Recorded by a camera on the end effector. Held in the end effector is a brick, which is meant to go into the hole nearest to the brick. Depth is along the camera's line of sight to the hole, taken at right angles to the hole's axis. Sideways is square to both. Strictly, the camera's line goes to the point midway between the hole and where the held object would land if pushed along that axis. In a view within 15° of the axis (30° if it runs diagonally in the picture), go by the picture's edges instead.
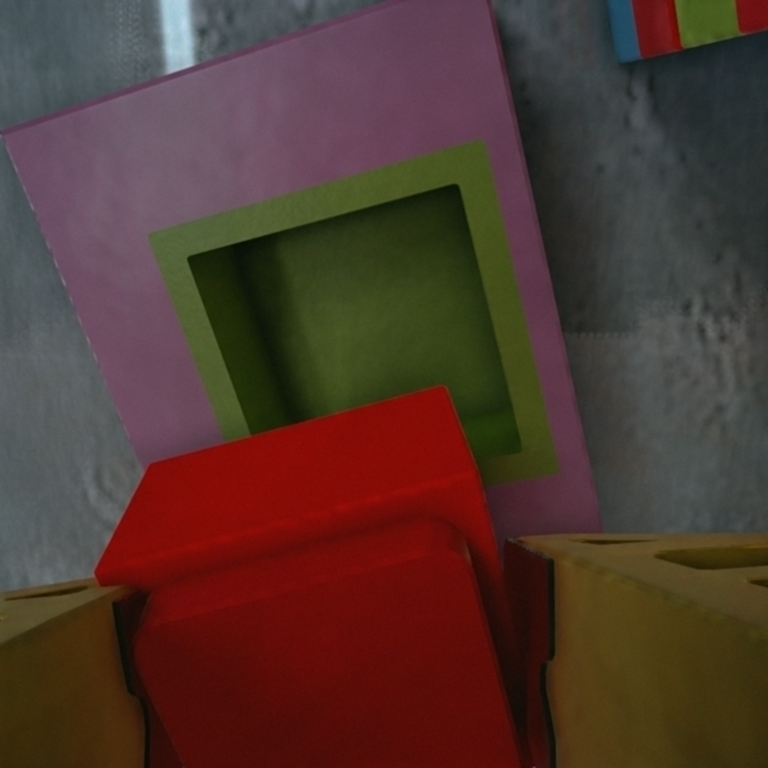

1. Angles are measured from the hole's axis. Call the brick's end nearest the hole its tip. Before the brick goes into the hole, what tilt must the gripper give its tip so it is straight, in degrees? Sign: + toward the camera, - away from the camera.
+5°
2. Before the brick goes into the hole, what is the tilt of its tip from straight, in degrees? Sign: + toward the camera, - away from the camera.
-5°
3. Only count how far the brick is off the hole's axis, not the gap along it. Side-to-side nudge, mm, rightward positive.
-7 mm
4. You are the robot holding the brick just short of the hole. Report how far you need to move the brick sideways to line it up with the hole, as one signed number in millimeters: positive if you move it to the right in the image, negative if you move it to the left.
-7 mm
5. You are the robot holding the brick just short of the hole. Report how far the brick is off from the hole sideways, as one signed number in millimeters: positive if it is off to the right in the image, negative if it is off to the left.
+7 mm
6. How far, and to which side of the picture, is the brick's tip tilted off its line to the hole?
10° to the left
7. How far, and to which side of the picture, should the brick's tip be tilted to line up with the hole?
10° to the right
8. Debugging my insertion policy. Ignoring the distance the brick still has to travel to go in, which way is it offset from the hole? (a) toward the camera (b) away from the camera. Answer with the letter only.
b
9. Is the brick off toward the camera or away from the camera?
away from the camera
